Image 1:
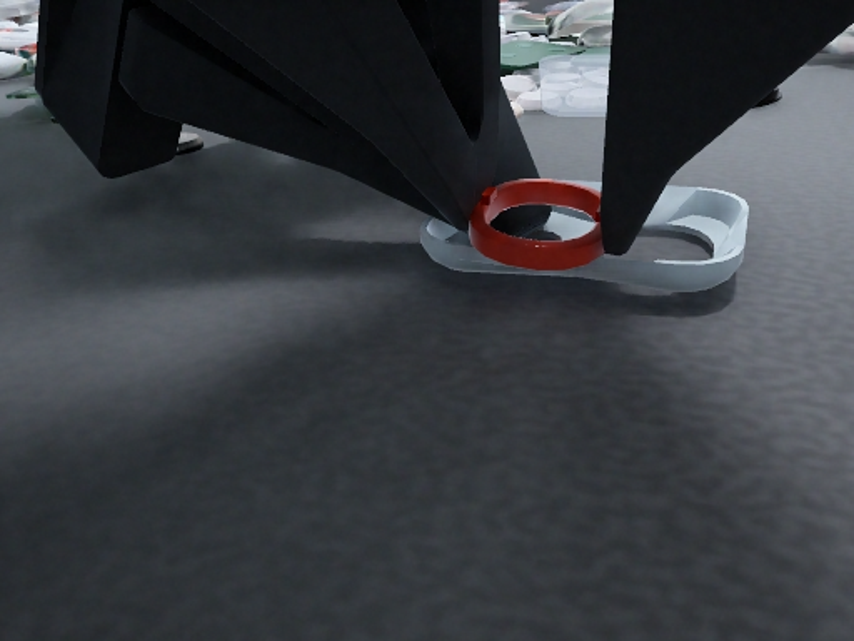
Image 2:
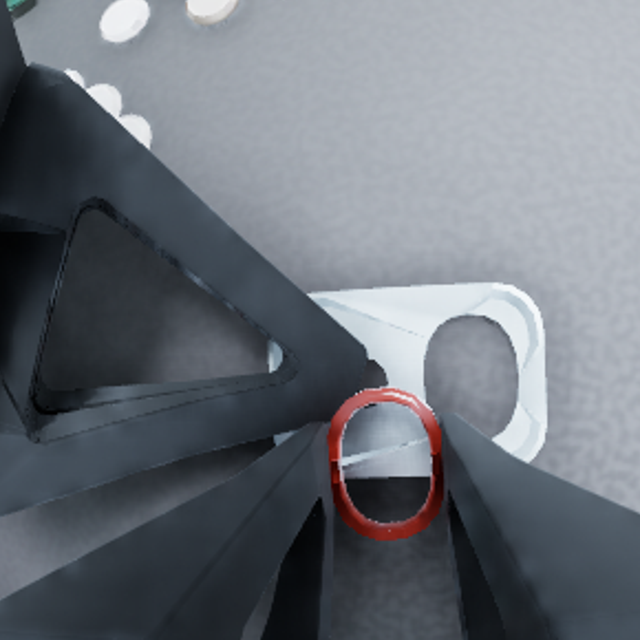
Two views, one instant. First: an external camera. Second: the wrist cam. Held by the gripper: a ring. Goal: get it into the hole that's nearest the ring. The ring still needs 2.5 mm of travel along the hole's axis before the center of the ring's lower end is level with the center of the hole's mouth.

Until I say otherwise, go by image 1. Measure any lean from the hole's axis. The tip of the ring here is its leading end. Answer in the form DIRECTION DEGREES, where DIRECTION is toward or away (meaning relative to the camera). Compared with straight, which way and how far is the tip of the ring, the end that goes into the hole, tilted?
away 2
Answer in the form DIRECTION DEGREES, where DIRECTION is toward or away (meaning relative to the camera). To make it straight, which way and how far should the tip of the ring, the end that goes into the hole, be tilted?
toward 2
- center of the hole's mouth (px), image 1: [583, 217]
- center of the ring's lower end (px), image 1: [541, 232]
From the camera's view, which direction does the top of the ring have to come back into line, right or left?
Left
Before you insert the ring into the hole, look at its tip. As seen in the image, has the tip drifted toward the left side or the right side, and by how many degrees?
The left side, 5 degrees
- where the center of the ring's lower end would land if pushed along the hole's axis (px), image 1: [541, 247]
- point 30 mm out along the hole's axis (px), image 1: [589, 36]
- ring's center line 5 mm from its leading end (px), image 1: [544, 203]
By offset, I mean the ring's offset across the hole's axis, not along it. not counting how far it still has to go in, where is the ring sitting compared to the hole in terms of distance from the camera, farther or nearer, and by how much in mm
nearer, 13.8 mm
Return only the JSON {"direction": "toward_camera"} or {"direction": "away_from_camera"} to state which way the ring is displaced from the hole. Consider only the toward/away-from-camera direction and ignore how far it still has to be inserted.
{"direction": "toward_camera"}
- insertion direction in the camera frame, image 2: [0.08, -0.09, 0.99]
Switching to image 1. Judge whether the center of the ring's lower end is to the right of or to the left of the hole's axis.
left
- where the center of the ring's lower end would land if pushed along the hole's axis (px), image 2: [388, 460]
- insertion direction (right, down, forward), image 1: [0.06, 0.89, 0.46]
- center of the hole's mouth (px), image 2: [404, 382]
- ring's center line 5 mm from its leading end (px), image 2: [385, 467]
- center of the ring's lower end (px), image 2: [386, 462]
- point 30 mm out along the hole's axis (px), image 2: [383, 389]
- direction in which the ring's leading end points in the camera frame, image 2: [-0.02, -0.10, 0.99]
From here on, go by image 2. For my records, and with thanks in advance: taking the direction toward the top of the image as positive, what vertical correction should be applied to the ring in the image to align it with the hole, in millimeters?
+15.0 mm
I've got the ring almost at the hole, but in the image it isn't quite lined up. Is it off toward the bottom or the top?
bottom
